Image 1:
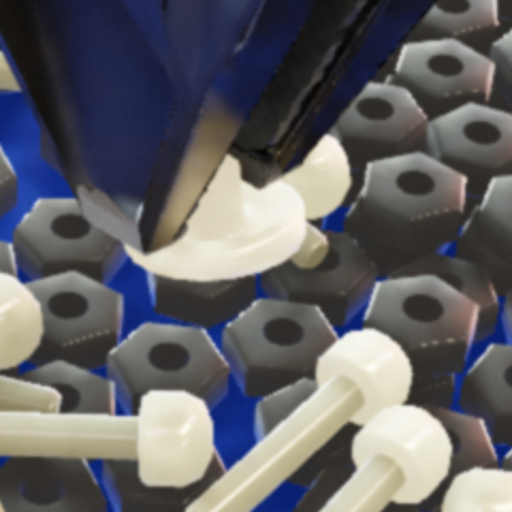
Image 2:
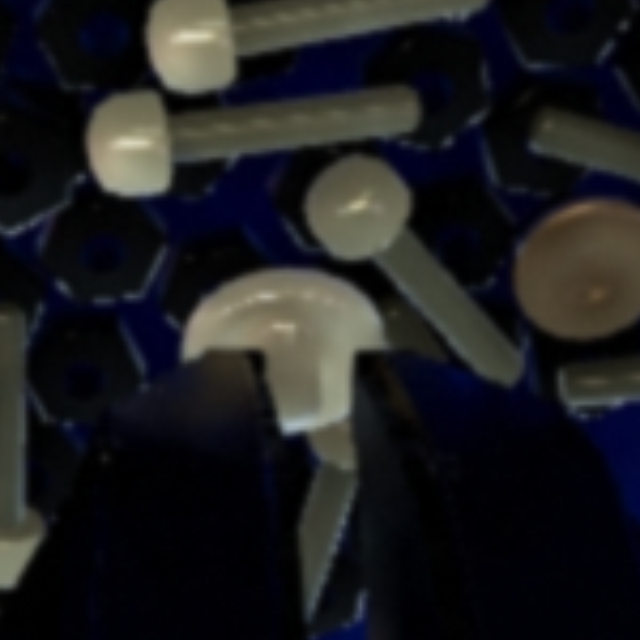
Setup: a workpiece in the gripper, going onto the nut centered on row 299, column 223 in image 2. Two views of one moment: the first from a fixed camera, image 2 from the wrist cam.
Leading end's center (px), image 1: (215, 235)
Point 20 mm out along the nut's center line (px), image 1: (181, 124)
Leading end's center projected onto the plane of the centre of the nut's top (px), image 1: (202, 406)
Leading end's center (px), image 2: (282, 343)

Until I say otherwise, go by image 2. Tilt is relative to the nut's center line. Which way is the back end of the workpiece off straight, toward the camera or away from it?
Away from the camera, by 13°.

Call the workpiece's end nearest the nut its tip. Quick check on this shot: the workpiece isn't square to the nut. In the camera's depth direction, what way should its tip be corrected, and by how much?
Away from the camera, 13°

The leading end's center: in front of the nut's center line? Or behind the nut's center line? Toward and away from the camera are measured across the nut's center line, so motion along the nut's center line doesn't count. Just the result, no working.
In front

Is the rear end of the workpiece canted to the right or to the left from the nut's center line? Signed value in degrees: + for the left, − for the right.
6

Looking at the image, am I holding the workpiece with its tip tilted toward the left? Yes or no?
No

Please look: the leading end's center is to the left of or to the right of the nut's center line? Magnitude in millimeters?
2.9 mm right

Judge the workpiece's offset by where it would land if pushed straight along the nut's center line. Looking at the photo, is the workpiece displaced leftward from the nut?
No
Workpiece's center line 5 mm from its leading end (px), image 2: (288, 404)
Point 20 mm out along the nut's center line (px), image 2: (259, 464)
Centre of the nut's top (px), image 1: (168, 356)
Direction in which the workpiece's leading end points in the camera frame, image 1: [0.04, 0.82, 0.57]
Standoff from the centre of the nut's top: 15.1 mm
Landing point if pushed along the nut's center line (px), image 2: (253, 229)
